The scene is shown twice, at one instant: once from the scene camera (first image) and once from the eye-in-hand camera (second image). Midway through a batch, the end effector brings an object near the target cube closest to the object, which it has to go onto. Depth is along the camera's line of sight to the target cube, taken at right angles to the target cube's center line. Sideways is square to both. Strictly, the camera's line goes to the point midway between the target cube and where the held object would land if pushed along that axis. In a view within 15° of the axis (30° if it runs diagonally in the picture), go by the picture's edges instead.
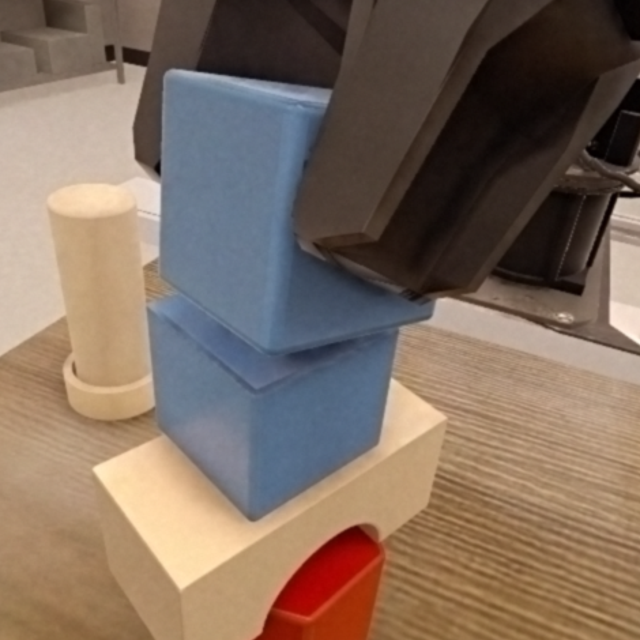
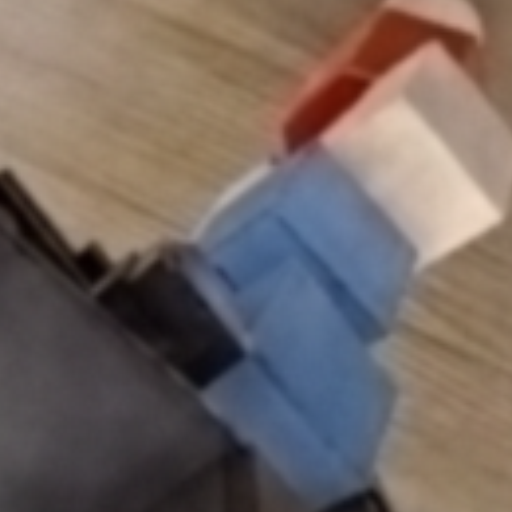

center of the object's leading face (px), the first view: (297, 300)
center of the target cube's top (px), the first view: (274, 314)
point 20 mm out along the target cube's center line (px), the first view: (279, 197)
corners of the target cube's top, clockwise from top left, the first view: (141, 301), (289, 255), (404, 326), (253, 398)
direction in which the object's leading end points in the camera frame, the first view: [-0.16, 0.91, 0.39]
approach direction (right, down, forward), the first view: [-0.11, 0.83, 0.54]
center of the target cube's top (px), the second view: (270, 312)
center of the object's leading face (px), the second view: (279, 366)
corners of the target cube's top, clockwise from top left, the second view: (154, 290), (271, 204), (392, 336), (269, 406)
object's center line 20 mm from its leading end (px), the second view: (246, 428)
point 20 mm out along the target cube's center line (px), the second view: (230, 385)
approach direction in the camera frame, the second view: [0.31, -0.56, 0.77]
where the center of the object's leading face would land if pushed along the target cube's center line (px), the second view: (291, 343)
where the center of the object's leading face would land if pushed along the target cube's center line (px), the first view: (294, 336)
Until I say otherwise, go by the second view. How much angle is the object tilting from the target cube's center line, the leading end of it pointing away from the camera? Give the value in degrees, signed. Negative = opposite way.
10
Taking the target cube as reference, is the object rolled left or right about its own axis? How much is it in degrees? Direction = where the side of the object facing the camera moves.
right, 3 deg
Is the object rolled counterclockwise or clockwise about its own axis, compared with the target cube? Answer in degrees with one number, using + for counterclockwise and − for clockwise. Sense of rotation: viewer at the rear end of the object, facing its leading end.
-3
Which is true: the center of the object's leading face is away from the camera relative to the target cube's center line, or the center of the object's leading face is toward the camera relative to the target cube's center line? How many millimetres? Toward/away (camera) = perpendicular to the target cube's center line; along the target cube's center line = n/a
away, 3.9 mm
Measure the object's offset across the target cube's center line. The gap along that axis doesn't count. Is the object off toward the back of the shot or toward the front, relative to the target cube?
Toward the back
